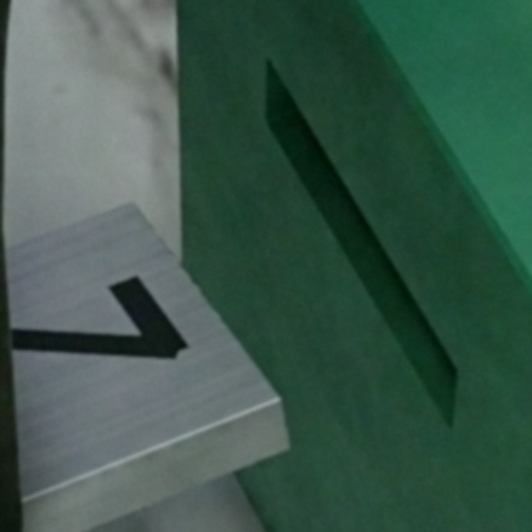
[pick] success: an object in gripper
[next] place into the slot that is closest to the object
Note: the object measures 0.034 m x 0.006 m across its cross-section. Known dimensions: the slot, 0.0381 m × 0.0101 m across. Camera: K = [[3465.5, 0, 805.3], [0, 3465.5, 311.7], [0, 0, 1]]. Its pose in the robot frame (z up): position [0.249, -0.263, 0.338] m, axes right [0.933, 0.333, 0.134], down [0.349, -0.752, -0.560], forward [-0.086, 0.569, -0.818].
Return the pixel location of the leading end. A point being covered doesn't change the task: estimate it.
(210, 320)
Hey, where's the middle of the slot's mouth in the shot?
(357, 241)
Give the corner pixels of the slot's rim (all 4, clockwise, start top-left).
(266, 54), (457, 370), (451, 432), (265, 121)
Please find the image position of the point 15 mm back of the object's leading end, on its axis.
(53, 380)
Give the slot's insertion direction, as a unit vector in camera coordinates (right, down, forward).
[0.85, -0.35, 0.38]
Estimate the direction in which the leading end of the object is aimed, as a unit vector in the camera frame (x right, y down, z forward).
[0.86, -0.35, 0.37]
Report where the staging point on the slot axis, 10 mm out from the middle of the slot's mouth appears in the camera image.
(256, 279)
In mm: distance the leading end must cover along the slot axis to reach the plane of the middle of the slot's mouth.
14.0 mm
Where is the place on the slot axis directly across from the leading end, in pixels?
(215, 295)
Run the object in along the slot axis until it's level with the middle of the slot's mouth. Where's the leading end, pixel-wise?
(350, 266)
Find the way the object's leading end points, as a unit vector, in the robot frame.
[0.65, 0.76, 0.01]
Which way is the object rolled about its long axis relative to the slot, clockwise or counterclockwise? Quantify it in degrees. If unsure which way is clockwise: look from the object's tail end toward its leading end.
counterclockwise, 19°
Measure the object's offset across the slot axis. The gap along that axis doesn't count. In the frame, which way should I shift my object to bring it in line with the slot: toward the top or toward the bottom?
top
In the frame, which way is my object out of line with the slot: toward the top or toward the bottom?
bottom
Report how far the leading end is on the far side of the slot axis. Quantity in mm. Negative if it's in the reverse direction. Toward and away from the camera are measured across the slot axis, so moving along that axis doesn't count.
5.5
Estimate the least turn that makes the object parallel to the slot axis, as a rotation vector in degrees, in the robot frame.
[0, 0, 0]
